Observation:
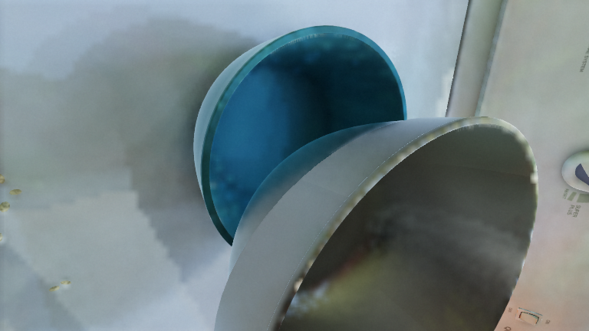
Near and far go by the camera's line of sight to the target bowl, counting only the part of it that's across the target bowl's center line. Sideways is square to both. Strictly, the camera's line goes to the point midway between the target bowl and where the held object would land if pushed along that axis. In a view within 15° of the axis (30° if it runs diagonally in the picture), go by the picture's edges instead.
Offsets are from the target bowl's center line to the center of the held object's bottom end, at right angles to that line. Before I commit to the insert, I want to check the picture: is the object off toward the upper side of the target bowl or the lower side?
It's off toward the lower side in the picture.

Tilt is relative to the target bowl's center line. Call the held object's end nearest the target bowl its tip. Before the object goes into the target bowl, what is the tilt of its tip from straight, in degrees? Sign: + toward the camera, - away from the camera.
-2°

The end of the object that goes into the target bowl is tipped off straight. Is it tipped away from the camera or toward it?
away

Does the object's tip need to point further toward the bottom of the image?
No

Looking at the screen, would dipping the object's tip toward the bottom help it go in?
No
